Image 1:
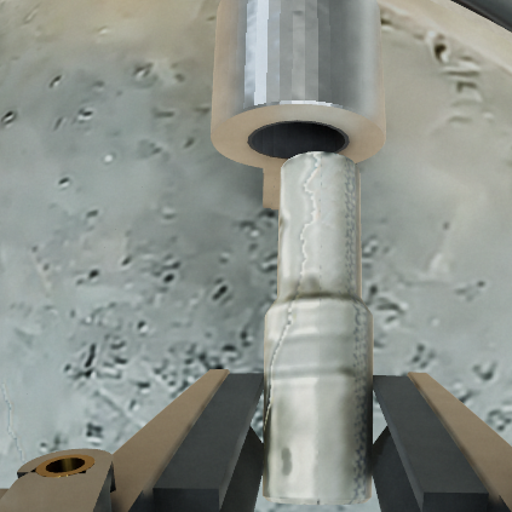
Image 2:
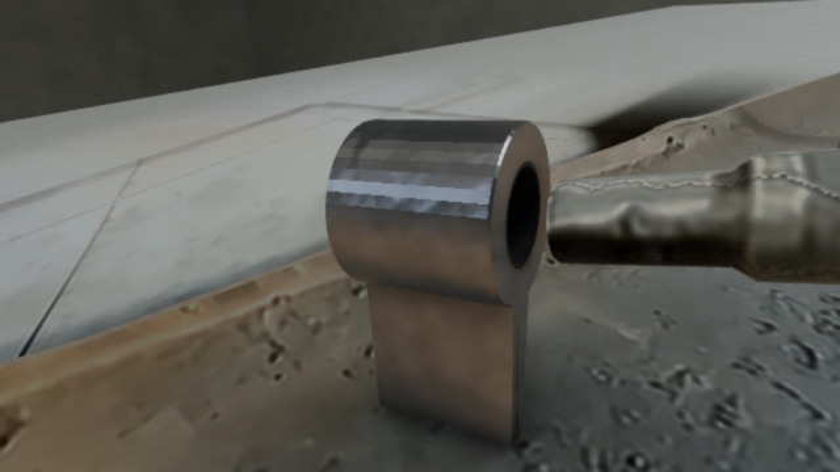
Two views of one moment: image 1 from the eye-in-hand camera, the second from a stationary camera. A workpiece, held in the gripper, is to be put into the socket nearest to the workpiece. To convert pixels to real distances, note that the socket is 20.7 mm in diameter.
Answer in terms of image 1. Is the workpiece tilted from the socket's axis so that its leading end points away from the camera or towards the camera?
away

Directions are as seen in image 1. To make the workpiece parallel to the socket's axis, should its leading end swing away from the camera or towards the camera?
towards

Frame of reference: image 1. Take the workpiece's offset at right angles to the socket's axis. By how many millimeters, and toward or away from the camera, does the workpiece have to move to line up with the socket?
3 mm toward the camera.

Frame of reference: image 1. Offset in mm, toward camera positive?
-3 mm

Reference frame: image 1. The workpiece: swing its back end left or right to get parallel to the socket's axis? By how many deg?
0 deg

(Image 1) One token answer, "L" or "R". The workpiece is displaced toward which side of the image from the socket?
R

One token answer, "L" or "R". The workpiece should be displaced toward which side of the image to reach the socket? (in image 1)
L

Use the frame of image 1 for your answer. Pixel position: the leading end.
(320, 169)

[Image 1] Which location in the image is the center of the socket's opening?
(298, 141)

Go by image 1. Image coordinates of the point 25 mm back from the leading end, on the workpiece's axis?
(319, 268)

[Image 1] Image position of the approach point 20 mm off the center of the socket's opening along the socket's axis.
(298, 222)

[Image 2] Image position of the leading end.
(559, 222)

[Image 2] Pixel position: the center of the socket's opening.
(524, 215)

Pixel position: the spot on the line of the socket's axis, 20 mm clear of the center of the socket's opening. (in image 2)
(624, 224)

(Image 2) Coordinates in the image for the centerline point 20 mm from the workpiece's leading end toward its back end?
(660, 220)

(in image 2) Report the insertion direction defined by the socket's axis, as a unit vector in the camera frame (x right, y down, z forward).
[-0.88, -0.11, 0.47]

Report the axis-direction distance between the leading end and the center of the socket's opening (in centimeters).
0.6

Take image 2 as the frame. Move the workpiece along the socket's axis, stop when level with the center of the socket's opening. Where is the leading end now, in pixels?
(531, 219)

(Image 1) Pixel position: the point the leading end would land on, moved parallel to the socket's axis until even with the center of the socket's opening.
(319, 146)

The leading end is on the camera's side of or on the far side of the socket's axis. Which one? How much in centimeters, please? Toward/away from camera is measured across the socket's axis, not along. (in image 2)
0.6 cm to the far side

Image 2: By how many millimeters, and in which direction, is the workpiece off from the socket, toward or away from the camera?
6 mm away from the camera
